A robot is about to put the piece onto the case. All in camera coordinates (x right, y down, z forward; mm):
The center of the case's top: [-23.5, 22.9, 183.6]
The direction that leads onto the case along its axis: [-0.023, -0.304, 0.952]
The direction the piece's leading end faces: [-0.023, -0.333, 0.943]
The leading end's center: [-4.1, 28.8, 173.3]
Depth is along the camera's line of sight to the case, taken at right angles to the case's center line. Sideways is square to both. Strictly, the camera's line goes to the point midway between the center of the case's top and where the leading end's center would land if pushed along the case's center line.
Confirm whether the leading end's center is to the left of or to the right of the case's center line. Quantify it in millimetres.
19.3 mm right
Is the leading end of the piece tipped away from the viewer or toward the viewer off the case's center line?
Toward
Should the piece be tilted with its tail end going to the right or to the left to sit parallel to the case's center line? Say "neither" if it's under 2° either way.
neither
